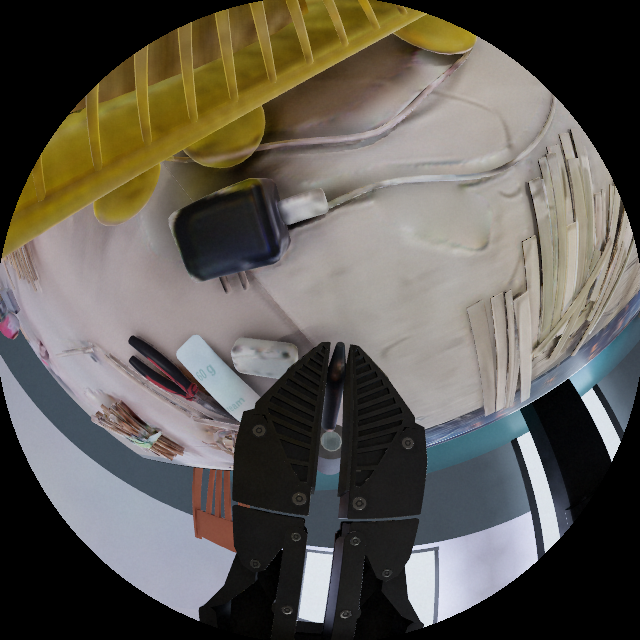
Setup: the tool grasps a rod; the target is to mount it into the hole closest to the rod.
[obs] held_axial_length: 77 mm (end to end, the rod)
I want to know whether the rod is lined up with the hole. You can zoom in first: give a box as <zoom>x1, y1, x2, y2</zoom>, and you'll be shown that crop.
<zoom>270, 360, 370, 460</zoom>
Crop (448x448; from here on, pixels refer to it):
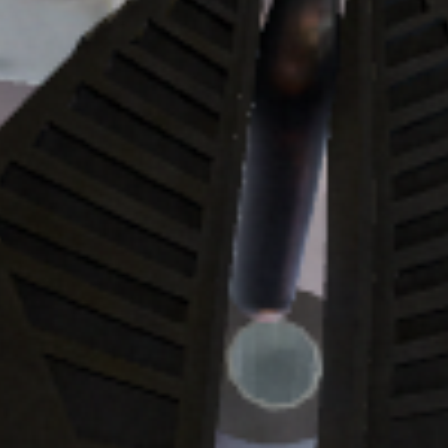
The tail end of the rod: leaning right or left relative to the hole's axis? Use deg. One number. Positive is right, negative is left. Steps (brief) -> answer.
Leading end at (261, 294)
50 mm back along its center line: (292, 96)
If it were straight, that would be at (268, 97)
The difference has a component of 23.8 px right
At about 8.37 px/mm, that's 23.8 / 8.37 = 2.8 mm
Its tail end leans asin(2.8 / 50) = 3° that way, so its leading end points left
So: 3
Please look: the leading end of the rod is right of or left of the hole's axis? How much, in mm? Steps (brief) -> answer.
Leading end at (261, 294), hole at (274, 362)
Gap along the axis ≈ 21.6 mm
Pushed straight in, it lands at (258, 351)
Its miss has a component of 16.6 px left
Scale that way ≈ 5.79 px/mm
Offset = 16.6 / 5.79 = 2.9 mm
So: Left, 2.9 mm
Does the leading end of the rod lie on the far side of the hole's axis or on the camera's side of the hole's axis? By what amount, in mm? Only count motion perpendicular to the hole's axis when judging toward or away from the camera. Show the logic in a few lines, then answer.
Leading end at (261, 294), hole at (274, 362)
Gap along the axis ≈ 21.6 mm
Pushed straight in, it lands at (258, 351)
Its miss has a component of 10.3 px away from the camera
Scale that way ≈ 5.01 px/mm
Offset = 10.3 / 5.01 = 2.1 mm
So: Far side, 2.1 mm
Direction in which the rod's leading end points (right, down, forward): [-0.05, 0.82, 0.56]
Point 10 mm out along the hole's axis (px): (276, 338)
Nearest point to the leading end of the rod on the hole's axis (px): (278, 307)
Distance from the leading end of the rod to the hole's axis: 3.5 mm
